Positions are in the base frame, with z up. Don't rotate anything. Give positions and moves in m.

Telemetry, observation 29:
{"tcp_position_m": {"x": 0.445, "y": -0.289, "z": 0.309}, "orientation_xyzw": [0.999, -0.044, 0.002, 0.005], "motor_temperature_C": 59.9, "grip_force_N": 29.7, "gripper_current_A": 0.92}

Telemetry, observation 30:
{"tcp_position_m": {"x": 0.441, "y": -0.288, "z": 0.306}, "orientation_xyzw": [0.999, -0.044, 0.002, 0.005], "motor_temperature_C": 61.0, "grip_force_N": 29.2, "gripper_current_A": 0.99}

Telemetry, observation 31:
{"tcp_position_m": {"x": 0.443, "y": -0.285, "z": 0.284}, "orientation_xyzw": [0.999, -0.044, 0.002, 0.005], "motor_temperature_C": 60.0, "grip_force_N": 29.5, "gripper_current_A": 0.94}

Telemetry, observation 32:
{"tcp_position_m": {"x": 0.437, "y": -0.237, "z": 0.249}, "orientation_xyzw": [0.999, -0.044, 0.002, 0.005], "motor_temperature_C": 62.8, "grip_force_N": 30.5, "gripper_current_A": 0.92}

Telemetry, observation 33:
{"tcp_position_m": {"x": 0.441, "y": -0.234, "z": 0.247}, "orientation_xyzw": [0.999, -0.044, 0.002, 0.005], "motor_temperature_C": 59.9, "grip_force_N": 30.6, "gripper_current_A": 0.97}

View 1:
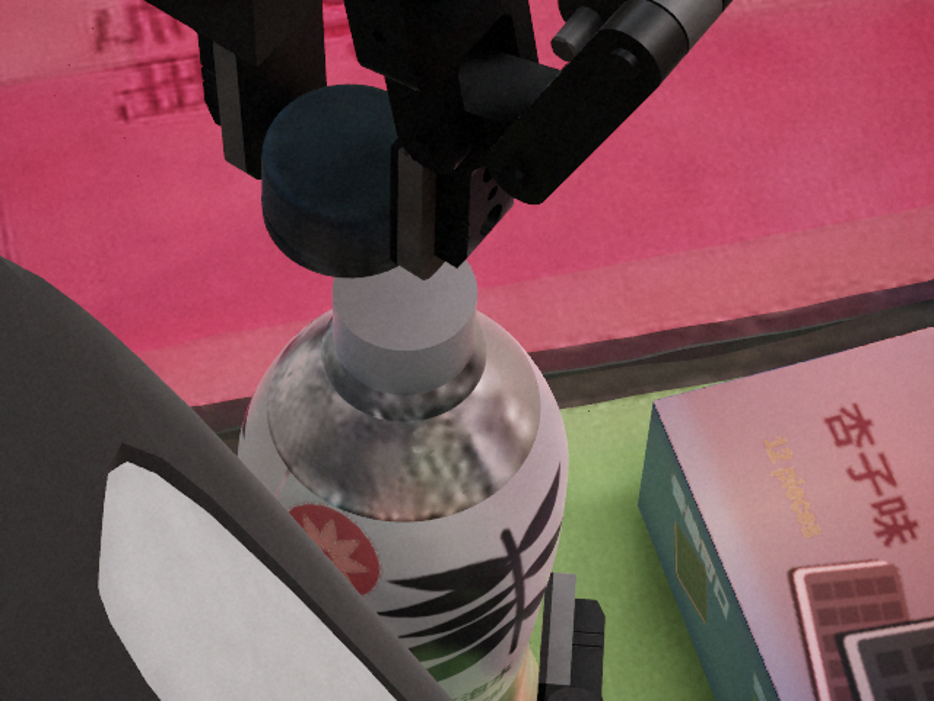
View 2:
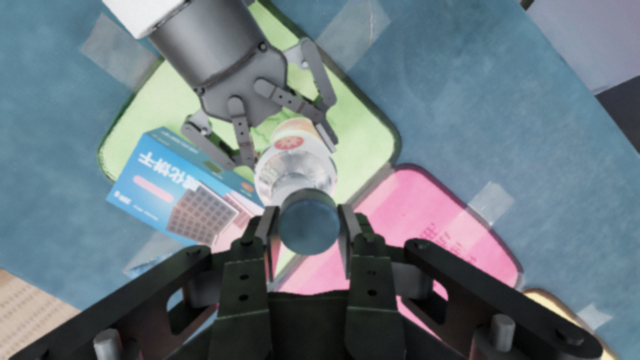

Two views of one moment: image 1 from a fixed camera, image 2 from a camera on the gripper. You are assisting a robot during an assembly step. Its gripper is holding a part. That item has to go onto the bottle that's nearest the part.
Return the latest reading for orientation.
[0.999, -0.044, 0.002, 0.005]

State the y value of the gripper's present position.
-0.234 m

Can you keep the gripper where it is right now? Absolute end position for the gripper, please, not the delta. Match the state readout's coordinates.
{"x": 0.441, "y": -0.234, "z": 0.247}

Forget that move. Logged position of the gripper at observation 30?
{"x": 0.441, "y": -0.288, "z": 0.306}
